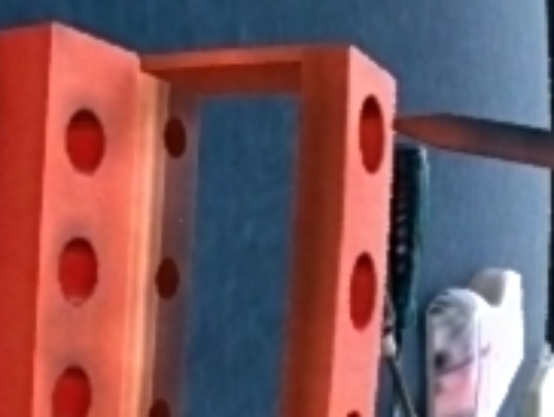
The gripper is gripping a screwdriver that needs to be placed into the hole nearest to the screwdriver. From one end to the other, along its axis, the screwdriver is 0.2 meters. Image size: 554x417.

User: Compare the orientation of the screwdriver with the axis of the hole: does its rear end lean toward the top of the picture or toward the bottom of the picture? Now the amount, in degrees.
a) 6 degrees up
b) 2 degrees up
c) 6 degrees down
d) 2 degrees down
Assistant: c
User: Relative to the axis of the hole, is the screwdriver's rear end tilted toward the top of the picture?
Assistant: No
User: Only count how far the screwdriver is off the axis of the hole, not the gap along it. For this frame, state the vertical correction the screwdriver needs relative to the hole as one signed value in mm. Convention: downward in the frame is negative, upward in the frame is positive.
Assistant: -1.7 mm
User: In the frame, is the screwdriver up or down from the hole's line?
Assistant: It's up from the line in the frame.
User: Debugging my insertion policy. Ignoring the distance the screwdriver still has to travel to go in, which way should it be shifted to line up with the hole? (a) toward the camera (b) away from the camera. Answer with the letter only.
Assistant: a
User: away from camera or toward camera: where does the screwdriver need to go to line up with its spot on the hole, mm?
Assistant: toward camera, 2.8 mm
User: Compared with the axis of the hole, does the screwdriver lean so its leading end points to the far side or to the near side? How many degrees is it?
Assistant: 14 degrees to the far side
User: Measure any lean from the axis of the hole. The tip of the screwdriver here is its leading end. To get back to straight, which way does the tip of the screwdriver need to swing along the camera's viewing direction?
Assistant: Toward the camera
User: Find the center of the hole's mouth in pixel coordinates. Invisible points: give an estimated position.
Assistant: (372, 134)
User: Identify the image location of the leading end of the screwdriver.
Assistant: (394, 124)
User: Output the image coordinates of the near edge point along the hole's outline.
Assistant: (359, 135)
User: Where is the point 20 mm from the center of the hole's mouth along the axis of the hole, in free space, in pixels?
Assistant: (497, 139)
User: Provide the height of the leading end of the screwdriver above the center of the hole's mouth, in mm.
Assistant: 2.7
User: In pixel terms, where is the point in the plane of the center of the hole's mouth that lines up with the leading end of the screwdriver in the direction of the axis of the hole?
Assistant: (378, 124)
